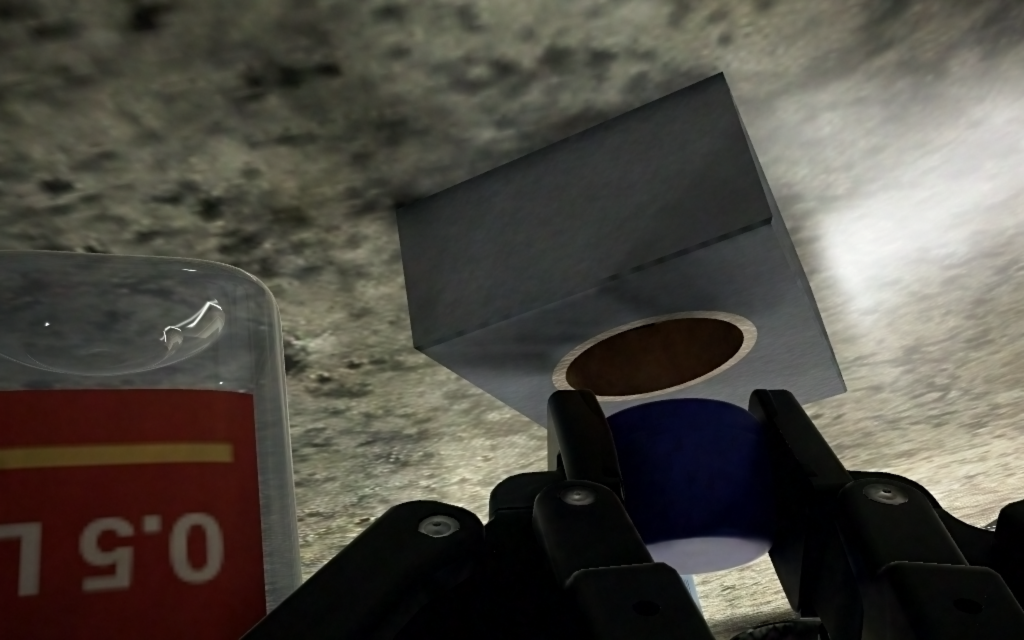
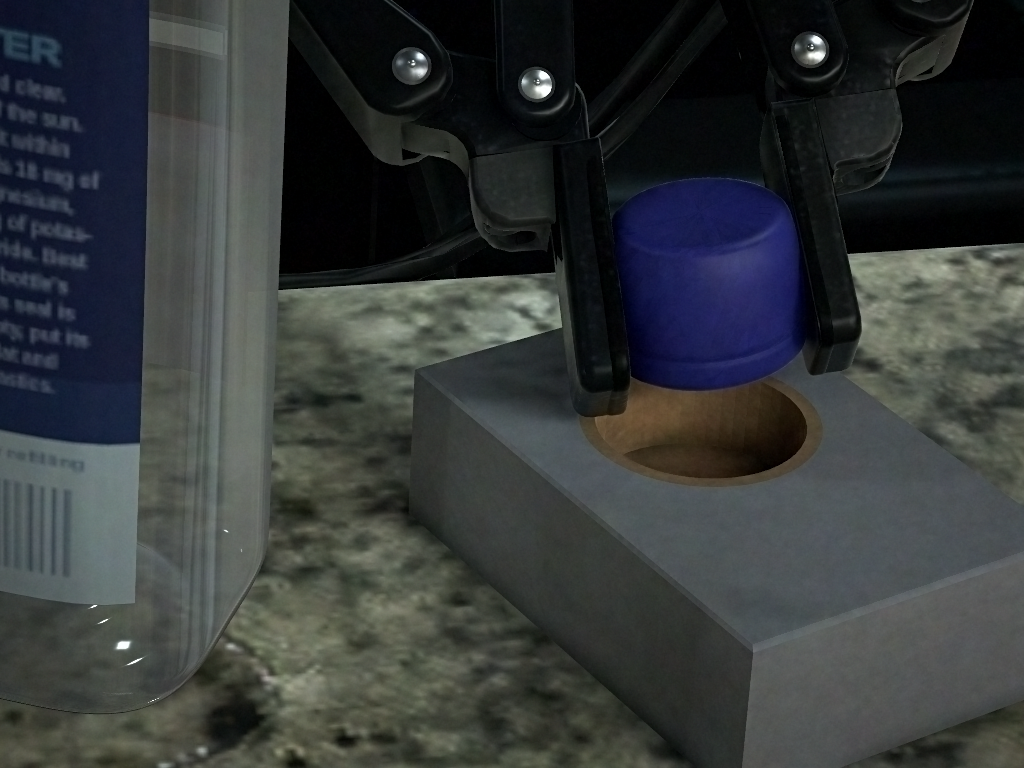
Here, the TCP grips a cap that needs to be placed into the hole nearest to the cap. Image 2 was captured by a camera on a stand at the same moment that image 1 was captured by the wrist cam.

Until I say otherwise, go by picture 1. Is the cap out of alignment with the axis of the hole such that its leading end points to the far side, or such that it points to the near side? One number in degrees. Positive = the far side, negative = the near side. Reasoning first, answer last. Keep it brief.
Leading end at (671, 428)
20 mm back along its center line: (684, 541)
If it were straight, that would be at (700, 541)
The difference has a component of 1.6 px to the near side
At about 1.17 px/mm, that's 1.6 / 1.17 = 1.4 mm
Its back end leans asin(1.4 / 20) = 4° that way, so its leading end points to the far side
=> +4

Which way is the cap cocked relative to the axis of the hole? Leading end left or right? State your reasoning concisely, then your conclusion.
Leading end at (671, 428)
20 mm back along its center line: (684, 541)
If it were straight, that would be at (700, 541)
The difference has a component of 15.9 px left
At about 6.08 px/mm, that's 15.9 / 6.08 = 2.6 mm
Its back end leans asin(2.6 / 20) = 7° that way, so its leading end points right
=> right
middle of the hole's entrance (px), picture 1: (654, 360)
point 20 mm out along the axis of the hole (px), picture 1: (681, 464)
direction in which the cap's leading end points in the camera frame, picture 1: [-0.02, -0.88, 0.47]
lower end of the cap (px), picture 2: (708, 348)
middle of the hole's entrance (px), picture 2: (701, 422)
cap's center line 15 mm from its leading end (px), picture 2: (700, 261)
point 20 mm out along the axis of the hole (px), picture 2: (711, 308)
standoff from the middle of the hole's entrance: 13.2 mm
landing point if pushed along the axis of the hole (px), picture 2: (701, 422)
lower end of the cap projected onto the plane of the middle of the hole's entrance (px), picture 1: (654, 360)

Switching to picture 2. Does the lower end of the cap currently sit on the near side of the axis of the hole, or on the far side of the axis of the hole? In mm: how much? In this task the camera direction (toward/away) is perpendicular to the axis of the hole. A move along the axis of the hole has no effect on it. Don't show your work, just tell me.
near side, 0.2 mm
